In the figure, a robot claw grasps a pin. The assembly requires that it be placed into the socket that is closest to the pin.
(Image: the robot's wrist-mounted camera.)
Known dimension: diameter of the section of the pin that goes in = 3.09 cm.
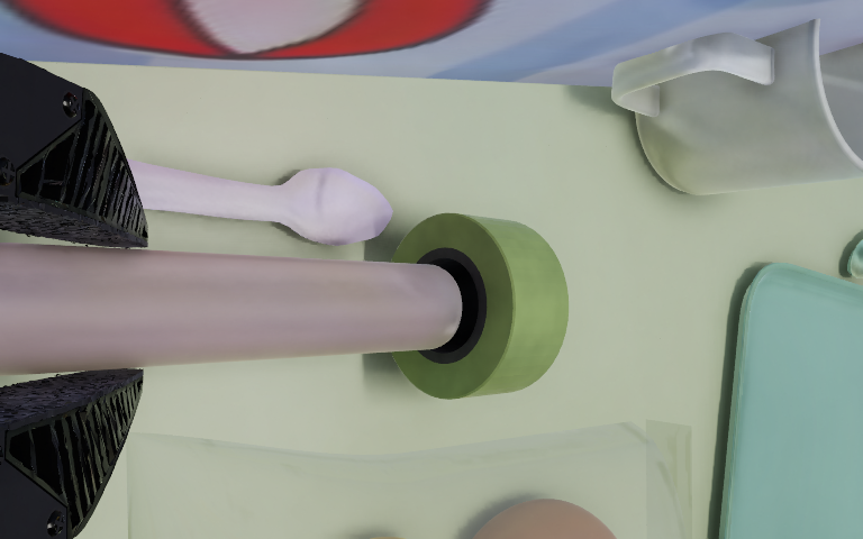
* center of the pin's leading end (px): (433,306)
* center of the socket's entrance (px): (442,305)
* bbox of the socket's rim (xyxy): [409, 258, 478, 353]
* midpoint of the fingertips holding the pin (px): (129,307)
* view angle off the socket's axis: 45°
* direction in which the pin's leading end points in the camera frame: [0.70, 0.03, 0.72]
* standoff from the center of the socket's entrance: 8 mm
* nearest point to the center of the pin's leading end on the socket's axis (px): (427,305)
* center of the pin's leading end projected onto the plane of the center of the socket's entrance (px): (448,306)
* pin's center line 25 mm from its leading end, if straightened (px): (380,306)
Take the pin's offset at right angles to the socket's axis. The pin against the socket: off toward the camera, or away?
toward the camera
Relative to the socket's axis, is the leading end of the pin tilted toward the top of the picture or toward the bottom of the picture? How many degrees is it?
0°
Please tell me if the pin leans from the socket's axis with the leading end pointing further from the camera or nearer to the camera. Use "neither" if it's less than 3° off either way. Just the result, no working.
neither
